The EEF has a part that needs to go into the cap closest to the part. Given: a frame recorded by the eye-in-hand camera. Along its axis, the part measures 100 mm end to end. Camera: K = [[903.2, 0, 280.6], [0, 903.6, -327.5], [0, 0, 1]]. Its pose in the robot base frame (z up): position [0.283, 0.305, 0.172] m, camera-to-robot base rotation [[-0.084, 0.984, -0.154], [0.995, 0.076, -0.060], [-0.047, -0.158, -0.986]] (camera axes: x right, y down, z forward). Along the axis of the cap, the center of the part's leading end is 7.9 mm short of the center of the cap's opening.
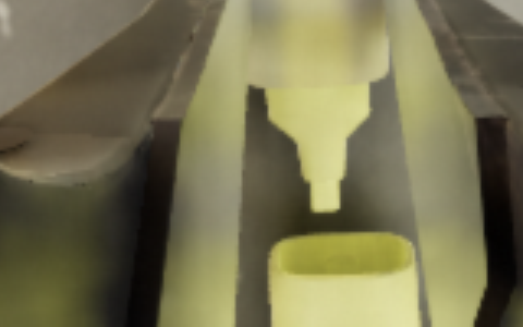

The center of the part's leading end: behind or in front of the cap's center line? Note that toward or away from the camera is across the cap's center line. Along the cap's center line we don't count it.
in front
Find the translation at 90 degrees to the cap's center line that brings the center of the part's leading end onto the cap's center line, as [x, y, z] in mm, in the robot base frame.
[-0.3, 2.0, -2.2]
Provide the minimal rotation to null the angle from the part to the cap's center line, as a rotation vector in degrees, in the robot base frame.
[1, -9, 0]
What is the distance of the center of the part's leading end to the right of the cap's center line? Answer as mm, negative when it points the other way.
-2.1
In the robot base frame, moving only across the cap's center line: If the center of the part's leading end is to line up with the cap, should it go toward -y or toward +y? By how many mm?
+y, 2.0 mm
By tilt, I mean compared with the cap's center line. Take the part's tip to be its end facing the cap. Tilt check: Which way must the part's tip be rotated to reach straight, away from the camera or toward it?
The tip must be rotated 9° toward the camera.
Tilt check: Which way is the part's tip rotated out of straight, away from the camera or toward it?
The tip is rotated 9° away from the camera.
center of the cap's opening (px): [341, 254]
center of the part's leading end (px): [325, 208]
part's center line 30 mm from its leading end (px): [313, 23]
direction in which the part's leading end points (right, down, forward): [0.07, 1.00, -0.01]
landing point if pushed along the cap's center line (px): [329, 261]
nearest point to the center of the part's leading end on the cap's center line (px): [338, 202]
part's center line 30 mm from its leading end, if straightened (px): [314, 15]
